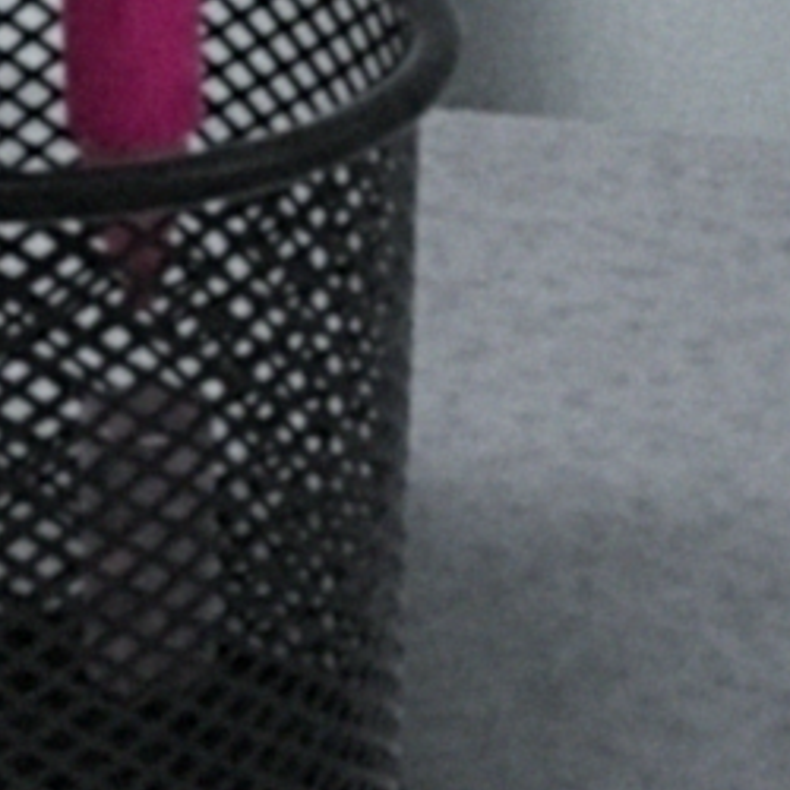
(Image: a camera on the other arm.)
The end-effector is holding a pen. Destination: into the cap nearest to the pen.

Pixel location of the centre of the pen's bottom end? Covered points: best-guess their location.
[139, 305]
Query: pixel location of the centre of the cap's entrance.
[145, 411]
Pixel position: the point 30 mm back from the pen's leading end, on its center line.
[131, 61]
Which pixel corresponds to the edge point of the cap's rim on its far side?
[145, 384]
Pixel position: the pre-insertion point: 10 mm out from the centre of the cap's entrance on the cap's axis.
[144, 335]
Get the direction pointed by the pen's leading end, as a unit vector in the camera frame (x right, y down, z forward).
[0.03, 0.94, 0.33]
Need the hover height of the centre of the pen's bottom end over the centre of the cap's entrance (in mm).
17.6 mm
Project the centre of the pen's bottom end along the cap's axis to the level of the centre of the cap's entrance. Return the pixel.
[141, 442]
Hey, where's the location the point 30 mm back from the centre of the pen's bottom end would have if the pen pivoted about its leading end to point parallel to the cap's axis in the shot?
[134, 61]
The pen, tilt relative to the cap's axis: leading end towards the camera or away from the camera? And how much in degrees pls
0 deg
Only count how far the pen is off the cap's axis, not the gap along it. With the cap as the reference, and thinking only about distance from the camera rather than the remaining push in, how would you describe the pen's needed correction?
Further from the camera
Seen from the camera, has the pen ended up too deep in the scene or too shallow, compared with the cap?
Too shallow
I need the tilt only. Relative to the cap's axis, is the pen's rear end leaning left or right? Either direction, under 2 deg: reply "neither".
neither
